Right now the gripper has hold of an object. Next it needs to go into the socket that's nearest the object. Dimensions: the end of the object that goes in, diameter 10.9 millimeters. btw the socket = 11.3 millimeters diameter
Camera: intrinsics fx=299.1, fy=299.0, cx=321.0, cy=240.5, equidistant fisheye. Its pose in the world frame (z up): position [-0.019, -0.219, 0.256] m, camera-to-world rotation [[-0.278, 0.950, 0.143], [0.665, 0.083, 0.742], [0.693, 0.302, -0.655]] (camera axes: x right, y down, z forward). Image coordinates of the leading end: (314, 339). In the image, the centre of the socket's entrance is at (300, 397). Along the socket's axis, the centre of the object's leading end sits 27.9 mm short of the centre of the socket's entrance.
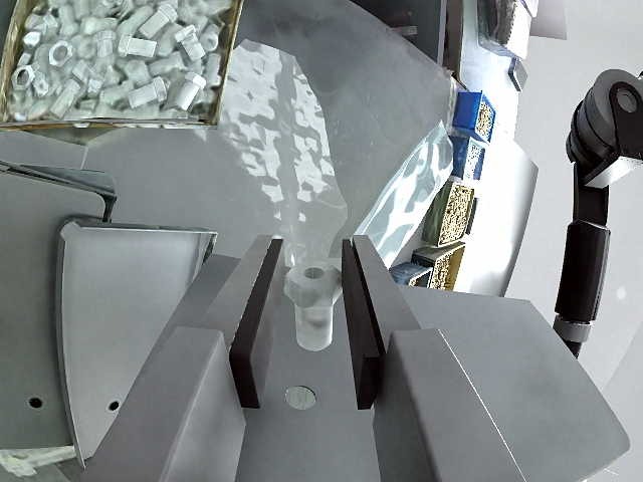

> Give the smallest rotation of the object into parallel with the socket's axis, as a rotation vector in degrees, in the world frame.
[-3, 6, -8]
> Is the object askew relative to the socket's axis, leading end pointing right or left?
Right
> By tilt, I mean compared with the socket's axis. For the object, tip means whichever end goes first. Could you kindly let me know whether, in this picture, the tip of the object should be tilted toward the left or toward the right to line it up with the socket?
The tip should be tilted toward the left.
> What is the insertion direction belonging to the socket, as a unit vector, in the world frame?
[0.95, 0.26, -0.14]
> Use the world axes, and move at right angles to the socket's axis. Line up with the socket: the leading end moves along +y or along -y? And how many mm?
-y, 2.4 mm
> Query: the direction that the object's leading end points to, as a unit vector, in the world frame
[0.92, 0.39, -0.02]
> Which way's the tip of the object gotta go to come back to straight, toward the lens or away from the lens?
Toward
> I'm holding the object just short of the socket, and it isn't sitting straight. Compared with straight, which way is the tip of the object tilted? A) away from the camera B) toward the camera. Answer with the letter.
A
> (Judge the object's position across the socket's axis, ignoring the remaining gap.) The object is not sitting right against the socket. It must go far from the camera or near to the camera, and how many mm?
Near to the camera, by 3.5 mm.
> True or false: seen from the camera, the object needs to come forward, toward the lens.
True
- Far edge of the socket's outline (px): (303, 385)
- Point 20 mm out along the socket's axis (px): (309, 363)
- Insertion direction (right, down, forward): [-0.19, 0.89, 0.42]
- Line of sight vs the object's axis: 45°
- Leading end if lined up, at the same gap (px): (313, 347)
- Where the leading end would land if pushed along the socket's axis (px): (301, 389)
